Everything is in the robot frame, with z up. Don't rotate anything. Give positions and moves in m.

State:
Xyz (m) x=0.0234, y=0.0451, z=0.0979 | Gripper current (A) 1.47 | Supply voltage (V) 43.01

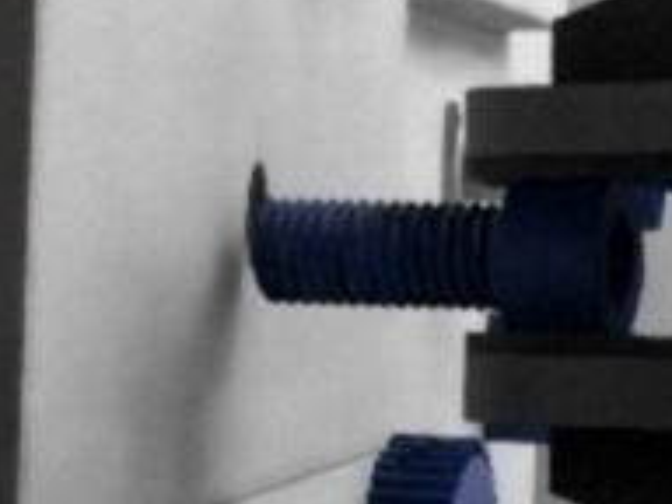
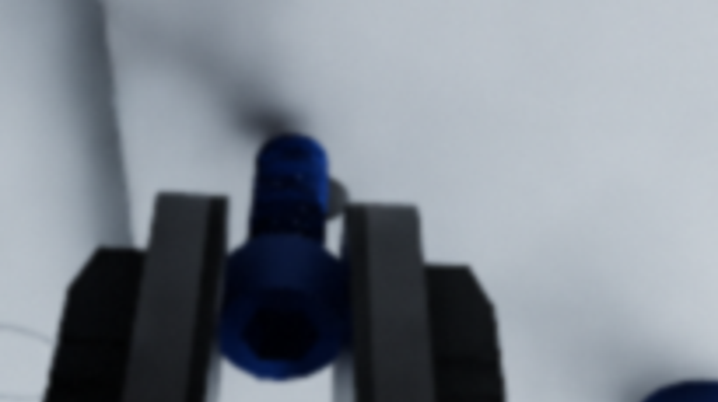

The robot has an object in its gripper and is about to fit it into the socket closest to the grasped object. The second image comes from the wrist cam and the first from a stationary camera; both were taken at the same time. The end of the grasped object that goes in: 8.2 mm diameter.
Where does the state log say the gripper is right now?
x=0.0234, y=0.0451, z=0.0979

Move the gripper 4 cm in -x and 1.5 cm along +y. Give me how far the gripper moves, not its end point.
x=-0.0400, y=0.0150, z=0.0000
